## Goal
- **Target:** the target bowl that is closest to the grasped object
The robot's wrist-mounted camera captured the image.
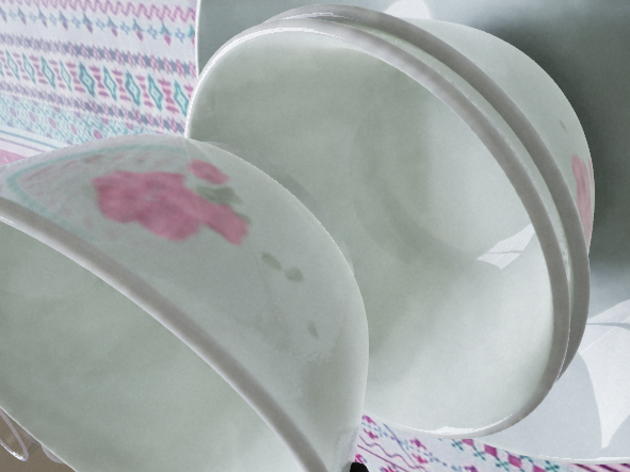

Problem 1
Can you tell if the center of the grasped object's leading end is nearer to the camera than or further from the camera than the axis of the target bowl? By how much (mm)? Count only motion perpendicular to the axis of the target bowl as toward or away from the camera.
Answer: 9 mm further
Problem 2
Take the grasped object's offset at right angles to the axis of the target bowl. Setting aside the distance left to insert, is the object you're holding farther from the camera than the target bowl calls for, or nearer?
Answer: Farther
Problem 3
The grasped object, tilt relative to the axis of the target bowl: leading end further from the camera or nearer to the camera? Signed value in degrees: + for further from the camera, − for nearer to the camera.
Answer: 1
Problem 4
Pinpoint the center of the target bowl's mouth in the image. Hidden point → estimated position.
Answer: [344, 256]
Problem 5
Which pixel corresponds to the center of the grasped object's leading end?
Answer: [253, 239]
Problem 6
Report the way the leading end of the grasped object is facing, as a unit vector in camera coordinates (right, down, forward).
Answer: [0.50, -0.68, 0.53]
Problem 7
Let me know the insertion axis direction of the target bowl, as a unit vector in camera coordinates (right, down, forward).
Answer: [0.64, -0.55, 0.54]
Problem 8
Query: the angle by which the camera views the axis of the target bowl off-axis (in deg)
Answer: 53
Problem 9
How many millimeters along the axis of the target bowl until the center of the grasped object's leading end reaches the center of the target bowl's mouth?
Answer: 11 mm
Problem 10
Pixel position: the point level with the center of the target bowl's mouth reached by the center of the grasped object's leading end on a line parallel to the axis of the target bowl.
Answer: [284, 216]
